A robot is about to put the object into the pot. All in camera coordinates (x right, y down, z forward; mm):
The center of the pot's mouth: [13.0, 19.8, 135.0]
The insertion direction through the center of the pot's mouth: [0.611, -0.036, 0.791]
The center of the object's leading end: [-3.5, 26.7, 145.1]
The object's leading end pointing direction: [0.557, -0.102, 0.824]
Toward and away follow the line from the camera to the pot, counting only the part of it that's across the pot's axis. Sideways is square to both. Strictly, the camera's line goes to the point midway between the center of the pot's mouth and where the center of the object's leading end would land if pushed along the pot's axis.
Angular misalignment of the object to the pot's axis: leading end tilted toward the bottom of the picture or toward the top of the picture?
up
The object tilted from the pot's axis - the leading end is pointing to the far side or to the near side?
far side
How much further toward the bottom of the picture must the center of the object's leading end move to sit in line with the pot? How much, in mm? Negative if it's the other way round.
-0.4
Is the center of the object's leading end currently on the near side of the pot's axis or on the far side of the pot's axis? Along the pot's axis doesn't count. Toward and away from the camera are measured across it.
far side
